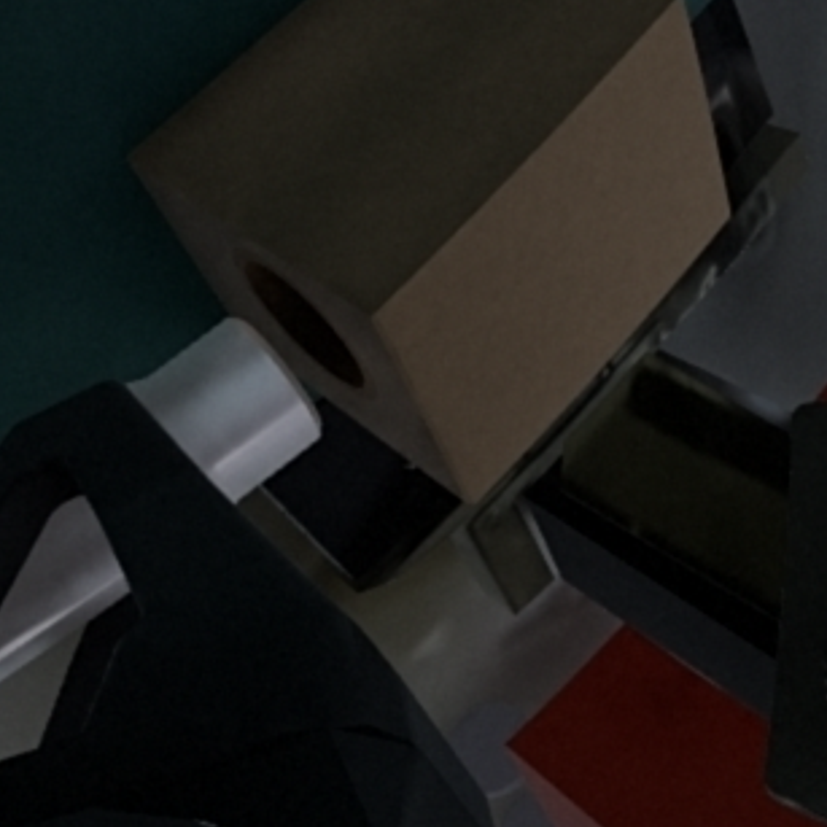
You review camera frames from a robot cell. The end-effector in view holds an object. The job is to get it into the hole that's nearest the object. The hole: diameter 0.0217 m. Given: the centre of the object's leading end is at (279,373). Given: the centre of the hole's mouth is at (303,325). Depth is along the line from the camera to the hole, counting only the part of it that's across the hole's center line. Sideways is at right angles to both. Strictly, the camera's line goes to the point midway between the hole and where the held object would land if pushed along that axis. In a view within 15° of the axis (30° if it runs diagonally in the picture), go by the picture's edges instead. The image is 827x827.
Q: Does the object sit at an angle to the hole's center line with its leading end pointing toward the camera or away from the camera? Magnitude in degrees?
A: 2 degrees toward
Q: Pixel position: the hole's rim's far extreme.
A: (291,337)
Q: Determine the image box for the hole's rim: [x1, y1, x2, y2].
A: [244, 260, 364, 388]
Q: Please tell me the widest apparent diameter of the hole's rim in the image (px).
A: 172
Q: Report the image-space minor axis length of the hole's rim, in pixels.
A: 37
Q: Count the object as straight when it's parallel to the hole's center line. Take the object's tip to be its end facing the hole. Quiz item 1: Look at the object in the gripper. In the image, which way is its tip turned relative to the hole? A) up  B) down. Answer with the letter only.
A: B
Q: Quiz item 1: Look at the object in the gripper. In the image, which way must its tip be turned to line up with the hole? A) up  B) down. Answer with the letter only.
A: A
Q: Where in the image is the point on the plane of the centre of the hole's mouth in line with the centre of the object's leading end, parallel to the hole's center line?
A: (324,330)
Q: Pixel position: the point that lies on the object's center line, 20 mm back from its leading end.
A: (143,474)
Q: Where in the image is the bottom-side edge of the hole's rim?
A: (362,387)
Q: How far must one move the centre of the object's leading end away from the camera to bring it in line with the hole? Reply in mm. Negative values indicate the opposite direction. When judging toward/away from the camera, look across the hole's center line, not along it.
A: 7
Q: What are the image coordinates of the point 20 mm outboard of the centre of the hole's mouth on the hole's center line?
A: (186,433)
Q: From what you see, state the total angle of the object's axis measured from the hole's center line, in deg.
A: 6
